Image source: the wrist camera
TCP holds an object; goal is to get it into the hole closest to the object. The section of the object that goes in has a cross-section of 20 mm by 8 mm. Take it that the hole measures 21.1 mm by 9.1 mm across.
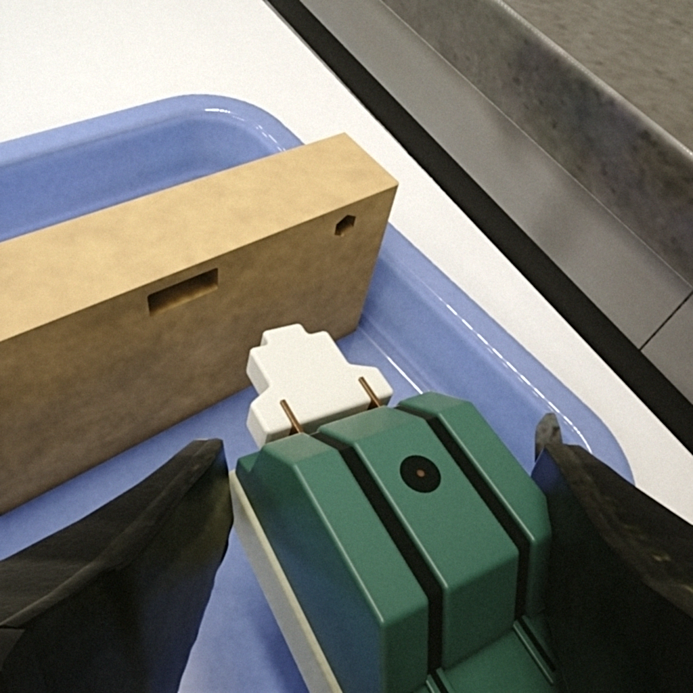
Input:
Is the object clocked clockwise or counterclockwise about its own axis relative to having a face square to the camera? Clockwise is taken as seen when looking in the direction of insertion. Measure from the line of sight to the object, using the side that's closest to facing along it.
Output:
Clockwise

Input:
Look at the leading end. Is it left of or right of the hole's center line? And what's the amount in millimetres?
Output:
Right, 11.5 mm

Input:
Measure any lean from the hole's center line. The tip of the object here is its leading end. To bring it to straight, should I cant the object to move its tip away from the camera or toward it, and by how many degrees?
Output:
Tip toward the camera, 7°

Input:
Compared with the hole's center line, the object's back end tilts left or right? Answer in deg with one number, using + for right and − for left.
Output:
-6

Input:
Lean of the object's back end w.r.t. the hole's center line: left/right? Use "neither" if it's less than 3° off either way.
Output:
Left

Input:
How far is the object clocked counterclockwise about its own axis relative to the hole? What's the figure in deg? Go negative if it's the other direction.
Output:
-8

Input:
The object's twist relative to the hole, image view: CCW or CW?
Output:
CW

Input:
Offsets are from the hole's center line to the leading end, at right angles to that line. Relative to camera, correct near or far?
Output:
Far

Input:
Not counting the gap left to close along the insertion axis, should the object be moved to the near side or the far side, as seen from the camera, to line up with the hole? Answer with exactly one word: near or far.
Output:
far
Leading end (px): x=278, y=338
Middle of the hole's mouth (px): x=184, y=292
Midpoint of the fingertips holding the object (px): x=388, y=473
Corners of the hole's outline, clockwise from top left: x=147, y=295, x=218, y=266, x=217, y=288, x=149, y=317
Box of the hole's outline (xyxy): [147, 266, 218, 317]
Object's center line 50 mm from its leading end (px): x=389, y=516
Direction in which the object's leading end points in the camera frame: [-0.49, -0.71, 0.51]
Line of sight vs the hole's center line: 54°
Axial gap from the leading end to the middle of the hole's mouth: 35.2 mm
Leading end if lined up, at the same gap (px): x=254, y=384
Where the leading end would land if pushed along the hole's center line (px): x=202, y=244
